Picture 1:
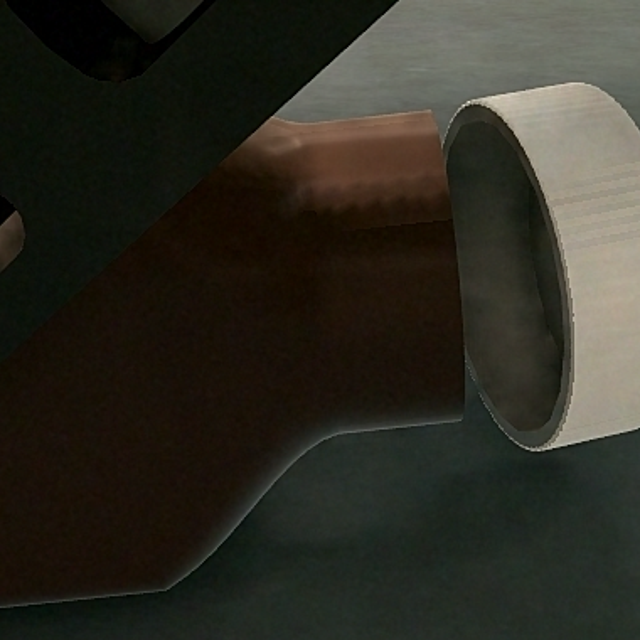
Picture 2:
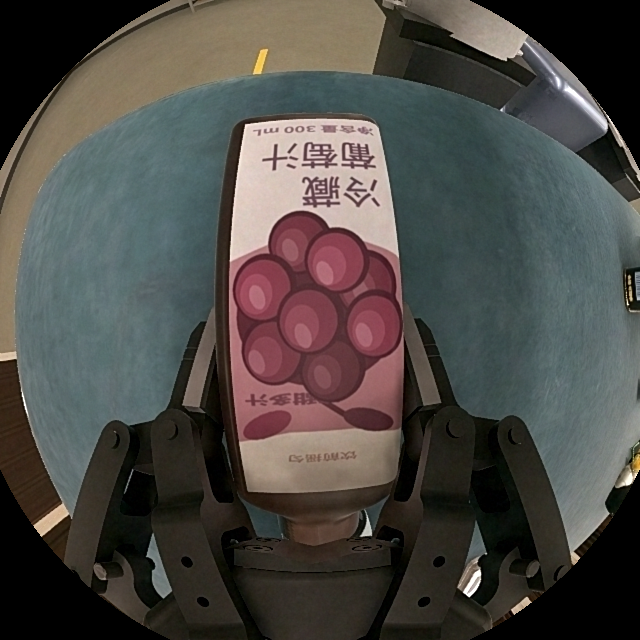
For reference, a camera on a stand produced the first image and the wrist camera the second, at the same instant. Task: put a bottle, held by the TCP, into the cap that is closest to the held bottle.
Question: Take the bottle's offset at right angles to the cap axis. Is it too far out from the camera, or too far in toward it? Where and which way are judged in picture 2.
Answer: Too far in toward the camera, 3 mm.
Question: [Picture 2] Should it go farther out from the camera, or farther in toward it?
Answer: Farther out from the camera, 3 mm.
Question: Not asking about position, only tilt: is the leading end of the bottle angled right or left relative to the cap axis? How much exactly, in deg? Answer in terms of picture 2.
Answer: Left, 13.6°
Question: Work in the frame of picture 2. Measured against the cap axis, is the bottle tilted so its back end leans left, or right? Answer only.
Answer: Right
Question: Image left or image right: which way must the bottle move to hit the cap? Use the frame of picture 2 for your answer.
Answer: Image right
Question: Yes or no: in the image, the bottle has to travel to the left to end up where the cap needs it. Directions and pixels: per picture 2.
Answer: No
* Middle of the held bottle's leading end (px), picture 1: (443, 266)
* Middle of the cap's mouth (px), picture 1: (497, 278)
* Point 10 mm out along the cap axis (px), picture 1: (414, 294)
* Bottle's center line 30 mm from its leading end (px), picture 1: (177, 295)
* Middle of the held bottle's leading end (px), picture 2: (318, 519)
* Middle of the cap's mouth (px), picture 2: (323, 523)
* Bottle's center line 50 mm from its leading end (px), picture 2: (313, 422)
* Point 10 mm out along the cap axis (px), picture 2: (317, 510)
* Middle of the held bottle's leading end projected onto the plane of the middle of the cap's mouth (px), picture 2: (322, 528)
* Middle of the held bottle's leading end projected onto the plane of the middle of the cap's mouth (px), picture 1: (499, 256)
